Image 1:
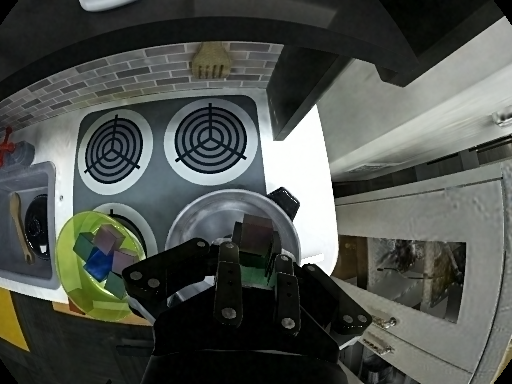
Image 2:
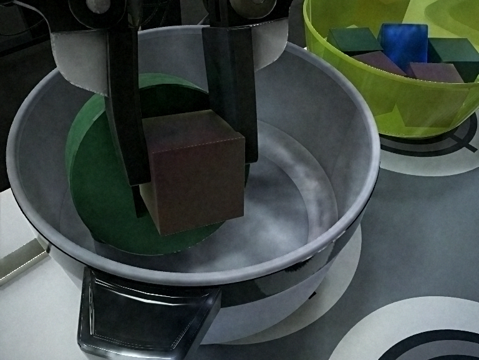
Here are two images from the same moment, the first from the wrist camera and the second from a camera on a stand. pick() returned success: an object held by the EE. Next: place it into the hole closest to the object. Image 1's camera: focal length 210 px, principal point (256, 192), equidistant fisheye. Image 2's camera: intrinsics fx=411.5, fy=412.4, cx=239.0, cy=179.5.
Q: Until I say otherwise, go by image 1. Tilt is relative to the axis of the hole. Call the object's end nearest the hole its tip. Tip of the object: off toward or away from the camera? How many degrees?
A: Toward, 3°

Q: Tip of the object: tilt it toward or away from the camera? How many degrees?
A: Away, 3°

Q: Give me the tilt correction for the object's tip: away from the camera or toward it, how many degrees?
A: Away from the camera, 3°

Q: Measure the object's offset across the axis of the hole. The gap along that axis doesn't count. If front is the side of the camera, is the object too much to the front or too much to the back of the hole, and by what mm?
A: Too much to the front, 12 mm.

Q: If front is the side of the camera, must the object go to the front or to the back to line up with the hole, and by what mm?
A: To the back, 12 mm.

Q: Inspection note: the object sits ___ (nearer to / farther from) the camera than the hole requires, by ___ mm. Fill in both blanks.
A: Nearer to, 12 mm
